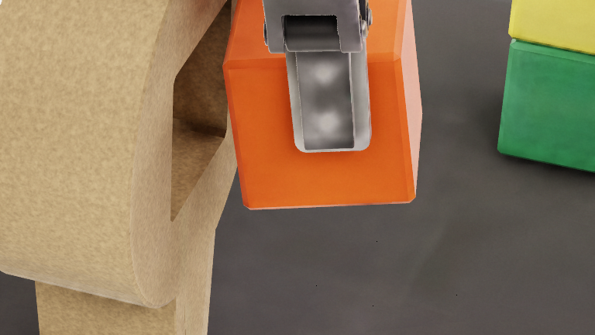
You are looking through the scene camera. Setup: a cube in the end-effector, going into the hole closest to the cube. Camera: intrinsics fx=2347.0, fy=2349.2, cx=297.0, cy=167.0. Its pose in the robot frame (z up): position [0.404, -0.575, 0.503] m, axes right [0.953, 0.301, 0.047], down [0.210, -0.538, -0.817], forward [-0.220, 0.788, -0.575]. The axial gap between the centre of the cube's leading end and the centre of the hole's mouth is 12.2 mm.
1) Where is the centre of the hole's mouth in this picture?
(201, 108)
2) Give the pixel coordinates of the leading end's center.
(241, 95)
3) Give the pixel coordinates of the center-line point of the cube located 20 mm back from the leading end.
(309, 91)
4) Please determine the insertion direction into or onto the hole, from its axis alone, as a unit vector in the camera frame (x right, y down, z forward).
[-0.95, -0.21, 0.22]
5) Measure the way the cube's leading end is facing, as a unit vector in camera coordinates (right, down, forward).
[-0.99, 0.05, 0.13]
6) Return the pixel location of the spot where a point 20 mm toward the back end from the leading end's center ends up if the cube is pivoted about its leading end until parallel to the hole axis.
(307, 109)
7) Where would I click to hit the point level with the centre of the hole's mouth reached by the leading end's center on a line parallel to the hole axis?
(202, 86)
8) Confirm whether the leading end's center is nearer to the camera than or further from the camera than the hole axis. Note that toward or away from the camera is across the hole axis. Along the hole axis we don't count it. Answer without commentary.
nearer
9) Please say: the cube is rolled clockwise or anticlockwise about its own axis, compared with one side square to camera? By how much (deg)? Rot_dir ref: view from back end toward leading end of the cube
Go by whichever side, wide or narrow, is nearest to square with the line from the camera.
anticlockwise, 30°
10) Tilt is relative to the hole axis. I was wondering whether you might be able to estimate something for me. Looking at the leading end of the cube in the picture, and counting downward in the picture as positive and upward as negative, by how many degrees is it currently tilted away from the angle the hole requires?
+15°
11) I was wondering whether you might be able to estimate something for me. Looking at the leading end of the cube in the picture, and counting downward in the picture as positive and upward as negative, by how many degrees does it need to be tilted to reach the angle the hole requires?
-15°
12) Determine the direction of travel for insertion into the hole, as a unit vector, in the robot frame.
[-1.00, 0.00, 0.00]
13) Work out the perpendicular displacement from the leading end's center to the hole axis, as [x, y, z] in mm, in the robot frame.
[0.0, -0.4, -7.5]
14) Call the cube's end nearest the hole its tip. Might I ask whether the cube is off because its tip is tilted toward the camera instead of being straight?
Yes
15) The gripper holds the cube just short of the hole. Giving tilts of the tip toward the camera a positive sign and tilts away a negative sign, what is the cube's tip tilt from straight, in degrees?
+5°
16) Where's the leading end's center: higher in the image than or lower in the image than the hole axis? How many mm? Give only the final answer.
higher, 6.4 mm
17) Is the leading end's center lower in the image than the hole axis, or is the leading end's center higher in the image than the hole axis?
higher
